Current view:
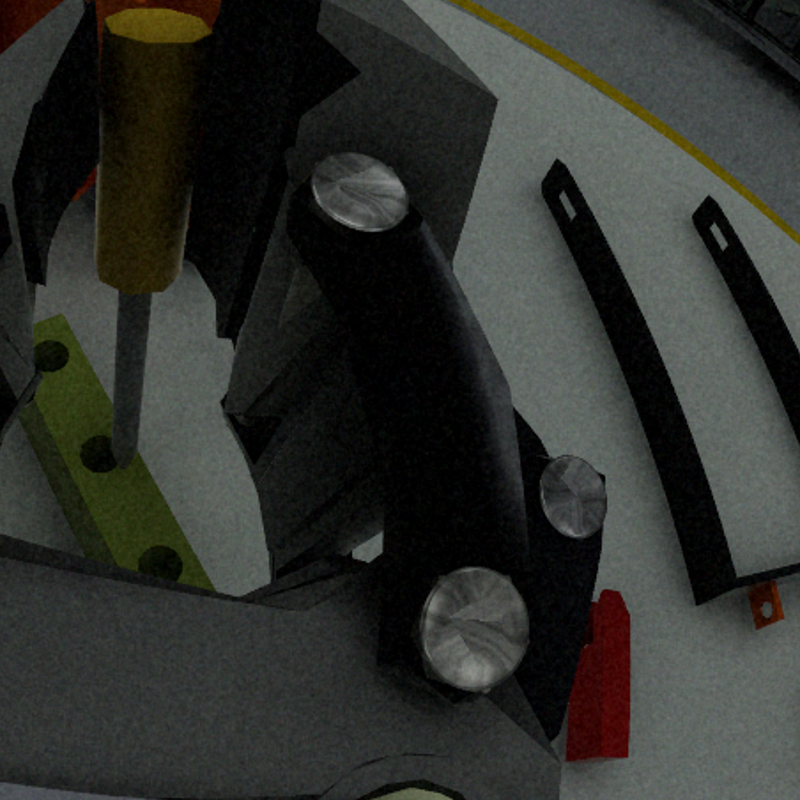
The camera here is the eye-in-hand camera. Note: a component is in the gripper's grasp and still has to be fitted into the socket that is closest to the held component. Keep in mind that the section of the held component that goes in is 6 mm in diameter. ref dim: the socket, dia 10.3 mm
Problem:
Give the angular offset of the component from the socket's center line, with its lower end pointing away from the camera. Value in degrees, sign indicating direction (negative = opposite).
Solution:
-9
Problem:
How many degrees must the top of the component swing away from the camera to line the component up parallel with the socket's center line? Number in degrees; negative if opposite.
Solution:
-9
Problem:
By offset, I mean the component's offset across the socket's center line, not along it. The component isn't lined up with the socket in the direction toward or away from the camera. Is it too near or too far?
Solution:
Too near
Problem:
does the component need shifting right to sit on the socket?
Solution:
no
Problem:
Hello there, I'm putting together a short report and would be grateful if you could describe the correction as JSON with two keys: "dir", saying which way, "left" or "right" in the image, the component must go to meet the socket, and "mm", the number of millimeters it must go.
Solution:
{"dir": "left", "mm": 5.6}
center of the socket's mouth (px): (100, 454)
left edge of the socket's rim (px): (79, 452)
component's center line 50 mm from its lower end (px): (134, 310)
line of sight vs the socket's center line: 26 deg
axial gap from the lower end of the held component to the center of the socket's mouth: 5.7 mm
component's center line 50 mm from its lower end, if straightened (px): (133, 344)
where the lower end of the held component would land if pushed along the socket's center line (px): (122, 476)
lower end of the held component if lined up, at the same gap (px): (100, 443)
